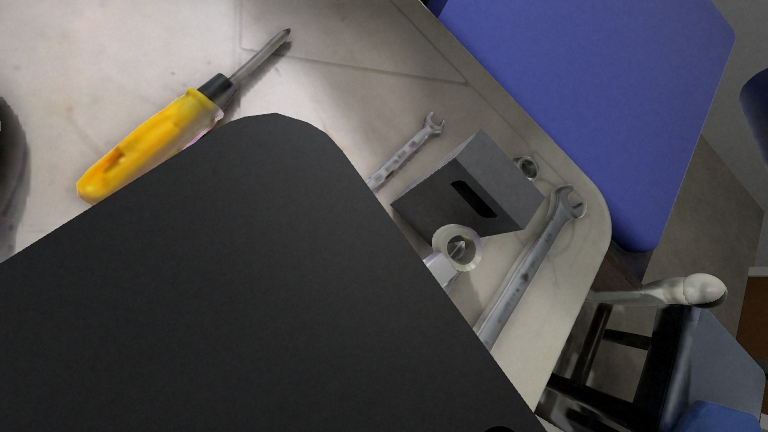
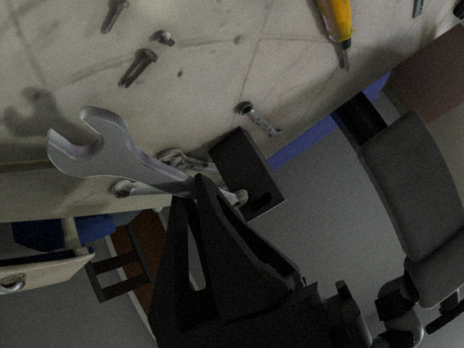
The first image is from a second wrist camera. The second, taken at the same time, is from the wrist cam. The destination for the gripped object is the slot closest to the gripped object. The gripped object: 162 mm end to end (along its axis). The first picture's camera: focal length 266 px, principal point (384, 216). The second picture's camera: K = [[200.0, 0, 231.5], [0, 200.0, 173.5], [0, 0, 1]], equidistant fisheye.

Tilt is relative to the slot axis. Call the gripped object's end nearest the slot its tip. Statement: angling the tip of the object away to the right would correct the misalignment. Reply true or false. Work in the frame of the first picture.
false

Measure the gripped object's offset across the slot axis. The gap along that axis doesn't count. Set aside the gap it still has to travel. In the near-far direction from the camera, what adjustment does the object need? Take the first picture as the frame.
Move it nearer the camera.

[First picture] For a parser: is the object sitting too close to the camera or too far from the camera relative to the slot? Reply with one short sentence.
It is too far from the camera.

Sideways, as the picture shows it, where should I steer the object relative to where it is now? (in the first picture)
Further left

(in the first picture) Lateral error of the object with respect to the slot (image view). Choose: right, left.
Right

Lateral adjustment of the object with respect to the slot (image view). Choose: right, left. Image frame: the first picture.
Left

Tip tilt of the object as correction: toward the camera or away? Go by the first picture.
As correction, the tip should be tilted 6° away from the camera.

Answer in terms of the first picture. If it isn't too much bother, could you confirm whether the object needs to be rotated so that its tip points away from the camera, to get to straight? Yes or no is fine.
Yes

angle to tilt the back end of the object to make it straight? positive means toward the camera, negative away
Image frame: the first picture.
+6°
